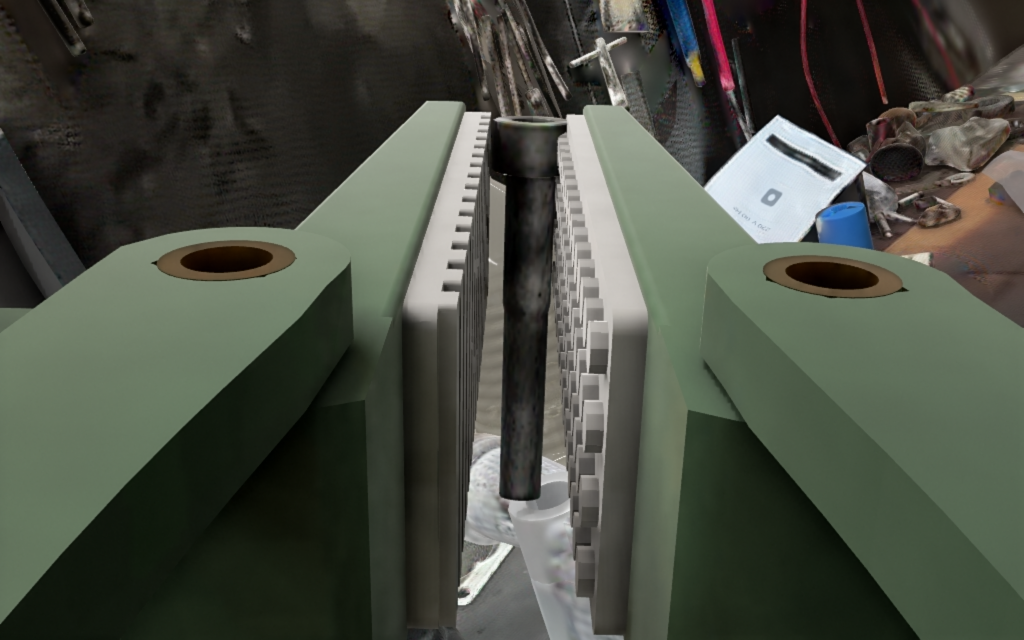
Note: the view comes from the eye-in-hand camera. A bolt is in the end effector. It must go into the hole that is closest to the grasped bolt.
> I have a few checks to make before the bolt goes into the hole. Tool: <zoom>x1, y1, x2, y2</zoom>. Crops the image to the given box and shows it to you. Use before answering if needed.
<zoom>320, 250, 650, 580</zoom>
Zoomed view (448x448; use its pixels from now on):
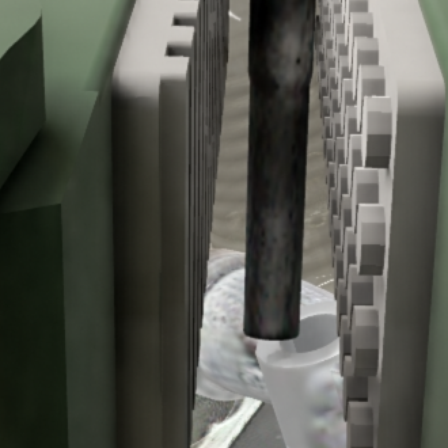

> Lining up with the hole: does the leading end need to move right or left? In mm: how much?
Right, 3.8 mm

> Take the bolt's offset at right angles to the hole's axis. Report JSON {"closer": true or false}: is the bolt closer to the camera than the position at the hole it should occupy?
{"closer": true}

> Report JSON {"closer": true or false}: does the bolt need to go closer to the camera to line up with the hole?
{"closer": false}

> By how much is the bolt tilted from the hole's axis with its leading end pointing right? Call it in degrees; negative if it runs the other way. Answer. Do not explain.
-18
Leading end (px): [271, 336]
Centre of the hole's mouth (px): [311, 331]
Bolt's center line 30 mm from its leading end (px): [281, 39]
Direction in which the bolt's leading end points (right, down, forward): [-0.03, 0.94, 0.35]
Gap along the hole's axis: 2.3 mm
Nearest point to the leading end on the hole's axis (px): [304, 312]
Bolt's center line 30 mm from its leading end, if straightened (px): [174, 53]
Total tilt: 19°
